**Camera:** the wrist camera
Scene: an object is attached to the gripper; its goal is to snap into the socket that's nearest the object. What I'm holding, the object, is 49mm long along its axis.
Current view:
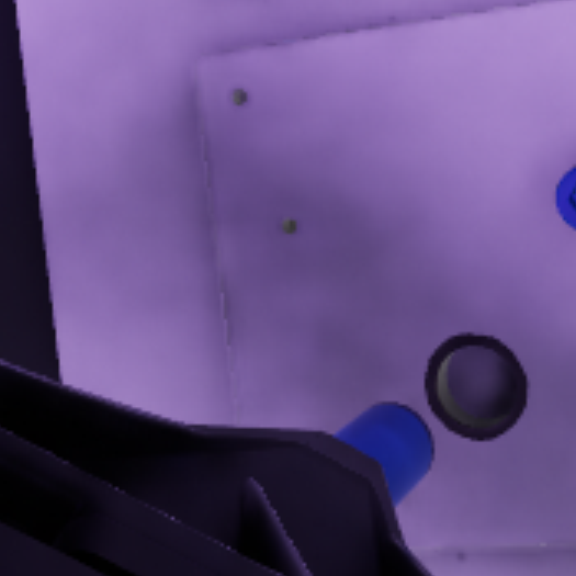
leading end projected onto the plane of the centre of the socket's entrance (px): (441, 401)
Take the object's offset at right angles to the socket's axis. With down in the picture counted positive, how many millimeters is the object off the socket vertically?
4 mm
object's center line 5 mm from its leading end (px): (384, 453)
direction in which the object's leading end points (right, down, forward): [0.31, -0.02, 0.95]
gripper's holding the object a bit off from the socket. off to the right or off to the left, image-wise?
to the left
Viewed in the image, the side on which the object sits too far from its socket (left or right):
Left
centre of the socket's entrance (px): (476, 387)
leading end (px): (393, 445)
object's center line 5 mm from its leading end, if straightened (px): (384, 452)
